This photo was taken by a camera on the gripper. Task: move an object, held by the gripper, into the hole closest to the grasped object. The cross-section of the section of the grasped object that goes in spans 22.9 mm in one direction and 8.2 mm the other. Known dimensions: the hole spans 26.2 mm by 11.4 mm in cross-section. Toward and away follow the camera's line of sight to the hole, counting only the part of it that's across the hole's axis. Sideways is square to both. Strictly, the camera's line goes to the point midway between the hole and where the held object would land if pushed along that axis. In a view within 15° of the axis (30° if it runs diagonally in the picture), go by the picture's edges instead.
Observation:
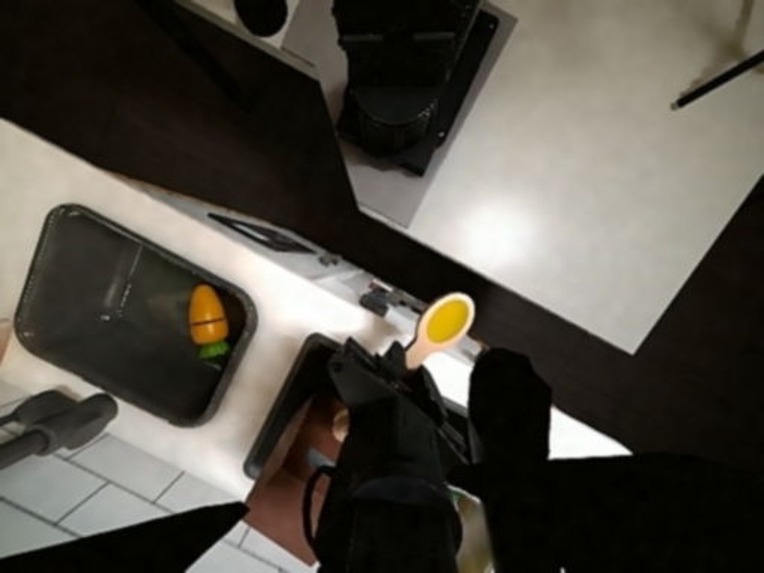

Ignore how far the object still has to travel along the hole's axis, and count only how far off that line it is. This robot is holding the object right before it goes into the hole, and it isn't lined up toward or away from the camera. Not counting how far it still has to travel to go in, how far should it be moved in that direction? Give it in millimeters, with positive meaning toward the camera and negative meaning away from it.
+8.9 mm
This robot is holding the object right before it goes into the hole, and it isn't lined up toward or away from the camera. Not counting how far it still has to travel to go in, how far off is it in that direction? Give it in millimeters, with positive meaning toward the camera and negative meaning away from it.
-8.9 mm
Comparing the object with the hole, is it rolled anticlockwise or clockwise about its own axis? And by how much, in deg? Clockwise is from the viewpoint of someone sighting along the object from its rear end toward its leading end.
anticlockwise, 1 deg
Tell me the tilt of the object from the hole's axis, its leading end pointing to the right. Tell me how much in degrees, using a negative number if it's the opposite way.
0
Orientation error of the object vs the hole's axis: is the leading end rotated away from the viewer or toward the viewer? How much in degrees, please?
toward, 5 deg
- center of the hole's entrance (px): (322, 464)
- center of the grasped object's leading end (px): (338, 436)
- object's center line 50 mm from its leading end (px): (380, 390)
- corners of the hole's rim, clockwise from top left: (311, 448), (337, 467), (334, 481), (306, 461)
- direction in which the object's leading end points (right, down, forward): [-0.67, 0.74, 0.02]
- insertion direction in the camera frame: [-0.65, 0.75, 0.11]
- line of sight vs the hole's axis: 47 deg
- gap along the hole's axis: 17.5 mm
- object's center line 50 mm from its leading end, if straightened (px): (378, 392)
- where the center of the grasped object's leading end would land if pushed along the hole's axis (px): (324, 450)
